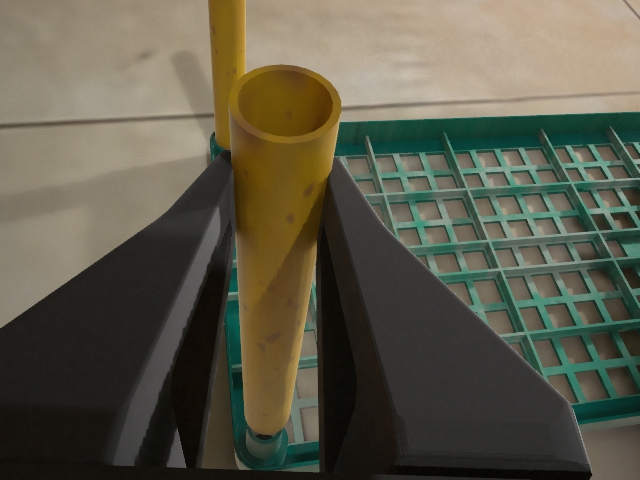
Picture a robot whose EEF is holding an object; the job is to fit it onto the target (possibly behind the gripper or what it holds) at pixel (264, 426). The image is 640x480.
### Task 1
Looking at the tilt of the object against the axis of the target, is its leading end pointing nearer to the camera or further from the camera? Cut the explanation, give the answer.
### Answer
further
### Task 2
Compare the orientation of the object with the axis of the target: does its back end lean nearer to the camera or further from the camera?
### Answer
nearer
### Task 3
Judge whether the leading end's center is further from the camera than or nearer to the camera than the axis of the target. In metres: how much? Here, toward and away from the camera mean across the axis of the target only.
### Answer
further, 0.005 m
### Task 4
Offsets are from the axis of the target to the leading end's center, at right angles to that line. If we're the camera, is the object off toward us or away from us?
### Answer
away from us
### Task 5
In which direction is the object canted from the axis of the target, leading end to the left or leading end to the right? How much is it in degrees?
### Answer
right, 1°
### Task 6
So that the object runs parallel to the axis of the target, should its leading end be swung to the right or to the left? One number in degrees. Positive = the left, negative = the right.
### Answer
1
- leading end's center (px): (267, 411)
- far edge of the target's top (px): (266, 408)
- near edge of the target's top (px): (263, 444)
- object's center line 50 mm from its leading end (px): (269, 370)
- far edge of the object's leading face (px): (269, 389)
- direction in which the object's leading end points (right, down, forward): [-0.10, 0.55, 0.83]
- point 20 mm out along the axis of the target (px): (266, 410)
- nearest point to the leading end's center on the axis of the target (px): (265, 422)
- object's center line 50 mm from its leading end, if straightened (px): (271, 366)
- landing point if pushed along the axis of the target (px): (266, 415)
